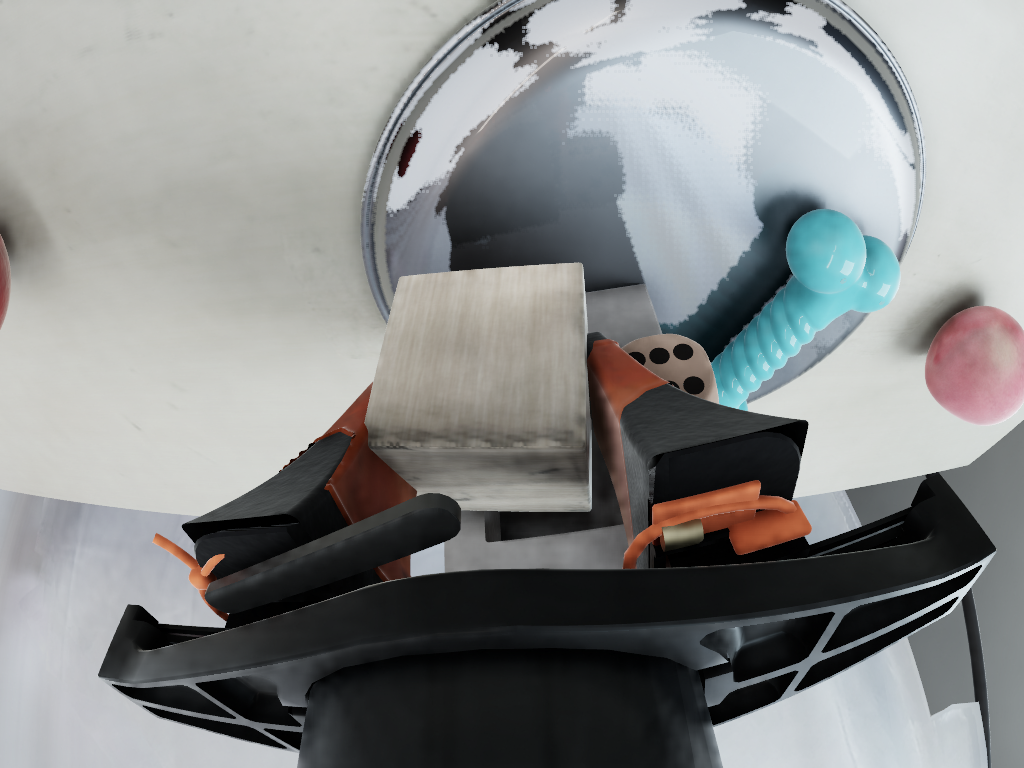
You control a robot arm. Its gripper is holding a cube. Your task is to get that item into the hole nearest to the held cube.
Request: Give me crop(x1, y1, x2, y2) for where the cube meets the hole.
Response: crop(250, 230, 690, 670)
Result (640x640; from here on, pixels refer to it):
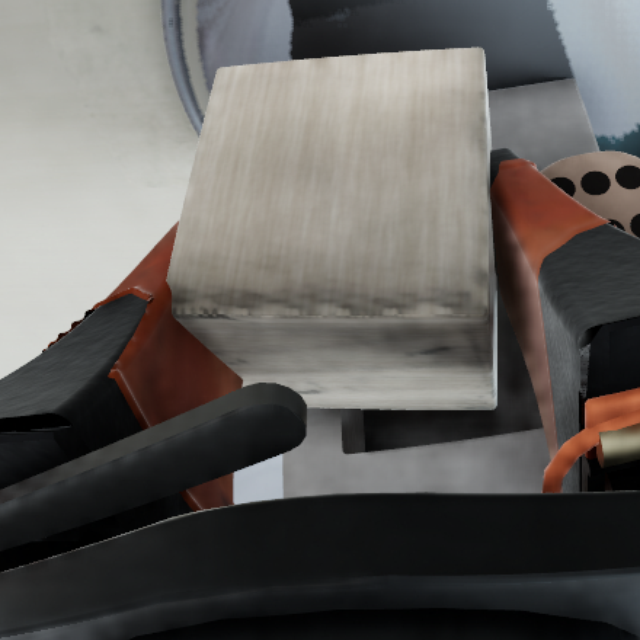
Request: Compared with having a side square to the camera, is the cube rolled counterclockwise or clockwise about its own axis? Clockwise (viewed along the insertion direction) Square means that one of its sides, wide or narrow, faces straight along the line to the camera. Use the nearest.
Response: clockwise
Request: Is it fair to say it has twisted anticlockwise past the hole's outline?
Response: No
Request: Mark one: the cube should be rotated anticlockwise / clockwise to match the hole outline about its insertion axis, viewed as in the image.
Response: anticlockwise
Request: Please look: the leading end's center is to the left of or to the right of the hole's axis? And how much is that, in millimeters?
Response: left, 13.6 mm
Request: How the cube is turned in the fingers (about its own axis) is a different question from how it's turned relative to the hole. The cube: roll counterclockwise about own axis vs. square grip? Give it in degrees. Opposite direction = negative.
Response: -11
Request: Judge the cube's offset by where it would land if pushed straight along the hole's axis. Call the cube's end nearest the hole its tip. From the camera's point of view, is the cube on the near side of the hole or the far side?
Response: The far side.
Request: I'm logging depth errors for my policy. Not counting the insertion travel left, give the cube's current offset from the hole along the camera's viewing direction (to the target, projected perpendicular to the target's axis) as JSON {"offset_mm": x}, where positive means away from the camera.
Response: {"offset_mm": 8.2}
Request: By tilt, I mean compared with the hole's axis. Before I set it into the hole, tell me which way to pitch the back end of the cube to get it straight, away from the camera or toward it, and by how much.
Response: Away from the camera by 4°
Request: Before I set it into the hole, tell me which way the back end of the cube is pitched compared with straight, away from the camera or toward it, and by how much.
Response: Toward the camera by 4°
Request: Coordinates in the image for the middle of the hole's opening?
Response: (456, 322)
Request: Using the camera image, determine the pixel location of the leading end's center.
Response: (382, 298)
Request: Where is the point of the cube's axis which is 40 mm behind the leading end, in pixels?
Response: (340, 196)
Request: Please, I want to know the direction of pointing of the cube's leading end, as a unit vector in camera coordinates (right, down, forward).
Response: [0.17, 0.50, 0.85]
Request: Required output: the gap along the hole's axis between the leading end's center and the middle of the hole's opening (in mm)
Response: 4.3 mm
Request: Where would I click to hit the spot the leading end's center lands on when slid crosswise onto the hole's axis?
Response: (454, 312)
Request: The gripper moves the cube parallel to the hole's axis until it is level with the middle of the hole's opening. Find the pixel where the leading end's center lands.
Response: (385, 307)
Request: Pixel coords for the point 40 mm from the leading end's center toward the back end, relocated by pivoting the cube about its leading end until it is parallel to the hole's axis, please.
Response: (338, 181)
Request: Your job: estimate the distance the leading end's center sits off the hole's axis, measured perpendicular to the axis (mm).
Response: 15.9 mm
